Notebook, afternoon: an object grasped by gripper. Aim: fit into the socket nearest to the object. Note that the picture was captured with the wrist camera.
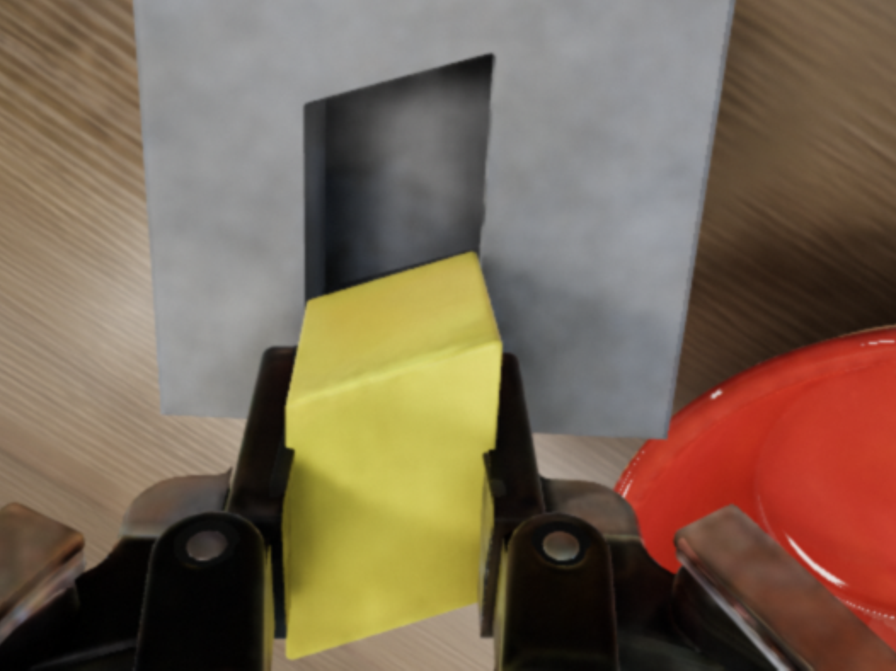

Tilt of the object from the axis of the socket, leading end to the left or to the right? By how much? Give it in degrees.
4° left
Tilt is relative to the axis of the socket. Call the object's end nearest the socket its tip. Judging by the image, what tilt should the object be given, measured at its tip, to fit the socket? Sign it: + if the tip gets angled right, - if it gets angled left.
4°
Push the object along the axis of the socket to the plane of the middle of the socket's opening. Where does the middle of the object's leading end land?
[390, 376]
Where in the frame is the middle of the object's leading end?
[388, 385]
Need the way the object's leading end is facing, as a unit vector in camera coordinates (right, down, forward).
[-0.11, -0.32, 0.94]
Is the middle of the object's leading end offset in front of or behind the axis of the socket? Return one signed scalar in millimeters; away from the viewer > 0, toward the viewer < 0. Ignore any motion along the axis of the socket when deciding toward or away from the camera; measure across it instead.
30.4
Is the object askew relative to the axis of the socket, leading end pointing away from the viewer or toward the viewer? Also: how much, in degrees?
5° away
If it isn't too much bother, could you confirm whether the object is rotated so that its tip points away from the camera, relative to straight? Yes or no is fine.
Yes
